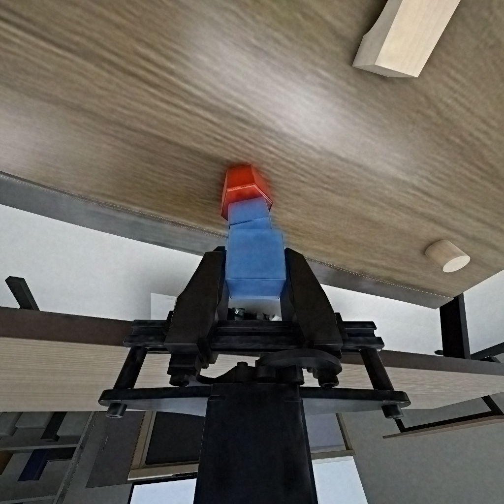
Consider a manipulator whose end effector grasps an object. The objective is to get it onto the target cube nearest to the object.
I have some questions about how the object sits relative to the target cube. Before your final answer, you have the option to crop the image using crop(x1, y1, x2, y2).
crop(170, 140, 350, 320)
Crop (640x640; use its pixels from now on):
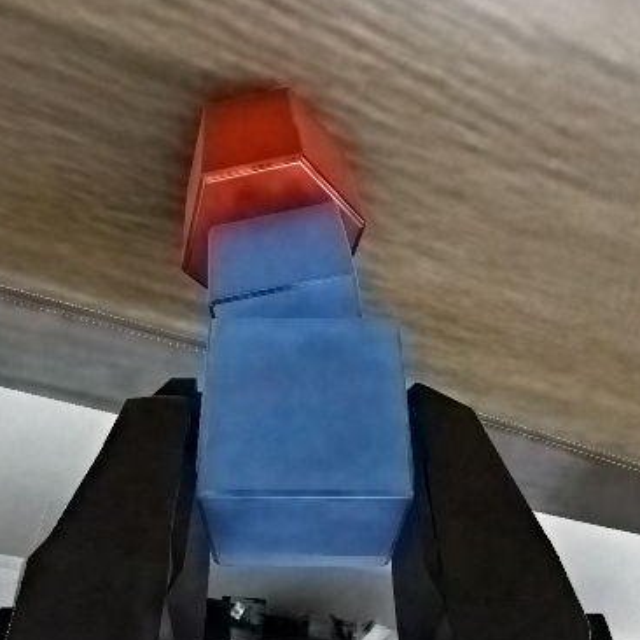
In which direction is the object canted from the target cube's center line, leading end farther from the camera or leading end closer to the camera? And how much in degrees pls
Closer, 17°
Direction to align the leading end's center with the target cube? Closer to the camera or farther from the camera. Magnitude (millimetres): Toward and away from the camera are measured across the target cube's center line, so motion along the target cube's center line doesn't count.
Farther, 8.2 mm
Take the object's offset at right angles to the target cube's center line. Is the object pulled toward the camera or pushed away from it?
pulled
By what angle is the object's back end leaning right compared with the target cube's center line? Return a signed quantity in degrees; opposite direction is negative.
-6
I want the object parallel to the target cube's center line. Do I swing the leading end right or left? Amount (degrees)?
Left, 6°
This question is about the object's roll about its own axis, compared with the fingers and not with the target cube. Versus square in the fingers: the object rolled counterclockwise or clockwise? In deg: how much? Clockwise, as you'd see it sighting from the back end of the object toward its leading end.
0°
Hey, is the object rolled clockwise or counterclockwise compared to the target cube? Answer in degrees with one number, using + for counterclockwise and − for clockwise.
-10
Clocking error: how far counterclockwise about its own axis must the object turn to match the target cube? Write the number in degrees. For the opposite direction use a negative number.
+10
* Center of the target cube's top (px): [294, 350]
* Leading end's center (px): [302, 370]
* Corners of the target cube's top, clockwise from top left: [204, 301], [357, 271], [374, 393], [241, 417]
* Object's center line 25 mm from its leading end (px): [302, 508]
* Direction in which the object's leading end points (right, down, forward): [0.01, -0.86, 0.52]
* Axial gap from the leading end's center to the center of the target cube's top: 16.2 mm
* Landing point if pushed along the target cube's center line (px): [295, 315]
